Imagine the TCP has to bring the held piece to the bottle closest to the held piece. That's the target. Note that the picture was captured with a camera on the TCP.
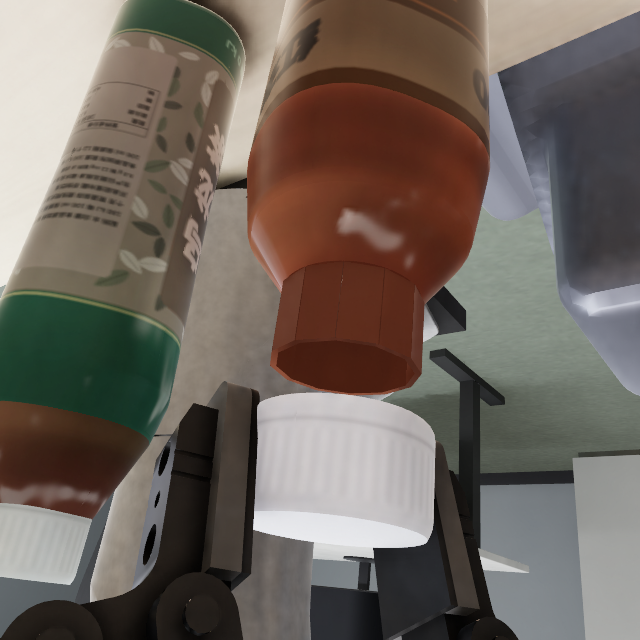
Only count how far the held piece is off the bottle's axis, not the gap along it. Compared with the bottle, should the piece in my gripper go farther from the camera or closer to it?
It should go farther from the camera.
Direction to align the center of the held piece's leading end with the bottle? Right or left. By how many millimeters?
Left, 0.3 mm
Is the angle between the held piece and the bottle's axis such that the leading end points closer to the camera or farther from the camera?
Farther
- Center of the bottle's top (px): [344, 369]
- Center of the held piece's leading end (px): [339, 425]
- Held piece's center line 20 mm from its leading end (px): [329, 526]
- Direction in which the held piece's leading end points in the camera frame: [0.11, -0.88, 0.46]
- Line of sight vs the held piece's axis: 72°
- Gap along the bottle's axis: 13.0 mm
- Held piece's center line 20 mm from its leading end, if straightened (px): [329, 527]
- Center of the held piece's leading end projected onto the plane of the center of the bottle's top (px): [345, 366]
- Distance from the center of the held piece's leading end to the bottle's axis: 1.7 mm
